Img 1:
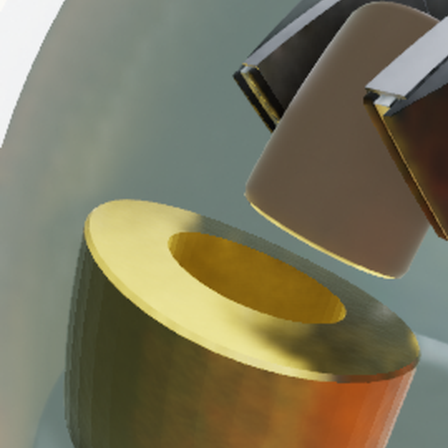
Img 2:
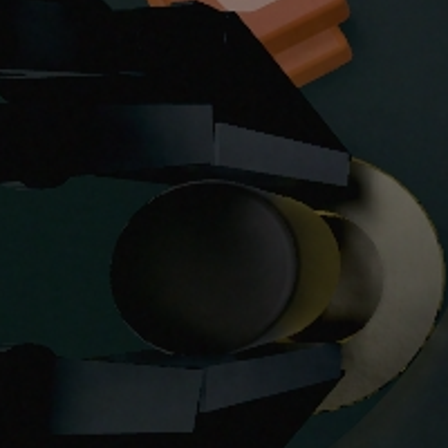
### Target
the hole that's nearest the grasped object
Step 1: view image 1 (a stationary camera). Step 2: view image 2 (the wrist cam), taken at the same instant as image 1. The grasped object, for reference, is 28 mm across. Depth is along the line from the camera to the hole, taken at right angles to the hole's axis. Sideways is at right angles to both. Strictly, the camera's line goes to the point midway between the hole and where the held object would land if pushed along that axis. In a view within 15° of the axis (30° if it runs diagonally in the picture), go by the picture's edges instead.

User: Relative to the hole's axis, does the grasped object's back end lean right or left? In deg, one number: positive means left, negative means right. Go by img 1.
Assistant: -4

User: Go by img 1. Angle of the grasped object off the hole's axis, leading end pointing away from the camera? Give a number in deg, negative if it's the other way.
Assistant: -3

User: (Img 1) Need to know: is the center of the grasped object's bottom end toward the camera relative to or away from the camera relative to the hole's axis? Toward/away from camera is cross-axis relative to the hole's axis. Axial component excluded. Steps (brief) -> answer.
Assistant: Leading end at [320, 240], hole at [257, 274]
Gap along the axis ≈ 8.2 mm
Pushed straight in, it lands at [302, 289]
Its miss has a component of 3.6 px away from the camera
Scale that way ≈ 1.81 px/mm
Offset = 3.6 / 1.81 = 2.0 mm
=> Away
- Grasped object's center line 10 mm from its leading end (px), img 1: [350, 181]
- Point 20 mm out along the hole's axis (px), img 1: [309, 147]
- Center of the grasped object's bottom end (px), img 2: [265, 267]
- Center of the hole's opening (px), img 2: [309, 281]
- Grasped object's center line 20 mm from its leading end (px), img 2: [232, 267]
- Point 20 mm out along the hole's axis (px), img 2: [293, 283]
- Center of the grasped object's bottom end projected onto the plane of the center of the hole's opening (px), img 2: [273, 267]

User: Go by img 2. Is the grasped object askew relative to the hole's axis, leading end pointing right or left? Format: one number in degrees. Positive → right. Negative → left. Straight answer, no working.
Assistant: 5

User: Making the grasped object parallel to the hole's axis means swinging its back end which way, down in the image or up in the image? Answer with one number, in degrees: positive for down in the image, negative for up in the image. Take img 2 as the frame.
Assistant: 0
